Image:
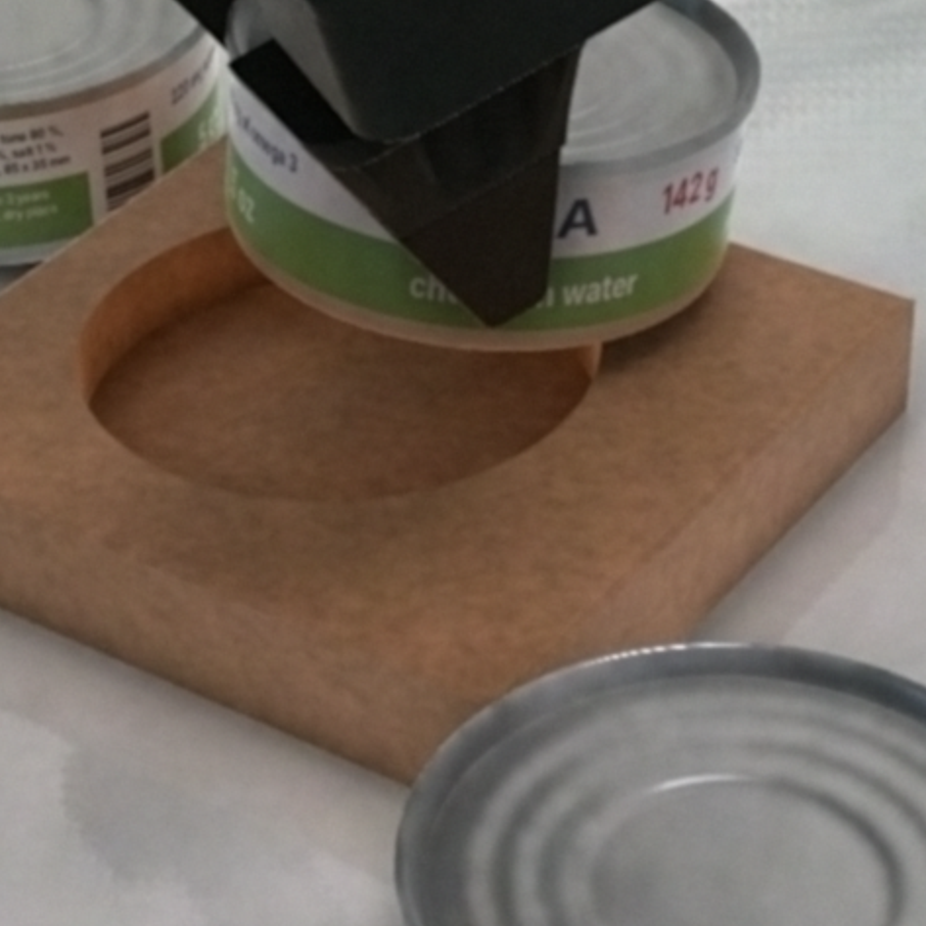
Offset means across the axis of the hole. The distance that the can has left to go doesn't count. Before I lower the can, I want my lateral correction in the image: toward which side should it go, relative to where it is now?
The left.
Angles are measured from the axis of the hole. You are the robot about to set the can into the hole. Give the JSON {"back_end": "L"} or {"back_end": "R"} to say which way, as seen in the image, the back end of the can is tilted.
{"back_end": "R"}
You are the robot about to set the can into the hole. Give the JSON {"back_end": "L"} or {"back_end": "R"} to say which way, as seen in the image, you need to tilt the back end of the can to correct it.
{"back_end": "L"}
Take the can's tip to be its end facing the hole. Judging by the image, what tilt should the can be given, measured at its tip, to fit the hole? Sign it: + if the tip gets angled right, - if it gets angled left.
6°
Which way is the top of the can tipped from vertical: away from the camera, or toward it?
away
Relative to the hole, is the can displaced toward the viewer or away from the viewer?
Away from the viewer
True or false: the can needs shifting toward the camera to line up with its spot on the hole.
True
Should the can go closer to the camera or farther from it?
Closer
